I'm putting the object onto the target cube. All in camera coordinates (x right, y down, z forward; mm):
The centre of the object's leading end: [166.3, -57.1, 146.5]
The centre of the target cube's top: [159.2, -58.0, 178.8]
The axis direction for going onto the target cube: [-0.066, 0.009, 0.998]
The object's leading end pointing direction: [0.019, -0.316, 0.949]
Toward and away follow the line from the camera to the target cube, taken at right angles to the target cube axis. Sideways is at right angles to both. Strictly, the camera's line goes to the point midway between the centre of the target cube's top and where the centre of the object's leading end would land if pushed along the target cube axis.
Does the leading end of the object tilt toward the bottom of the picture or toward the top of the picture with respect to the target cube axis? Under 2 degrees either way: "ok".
up
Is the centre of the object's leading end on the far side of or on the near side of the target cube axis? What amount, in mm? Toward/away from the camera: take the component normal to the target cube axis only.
far side, 4 mm
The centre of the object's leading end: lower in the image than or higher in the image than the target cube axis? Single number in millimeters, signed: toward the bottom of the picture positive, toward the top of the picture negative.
3
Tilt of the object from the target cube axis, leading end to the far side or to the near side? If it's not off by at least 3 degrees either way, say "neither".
far side
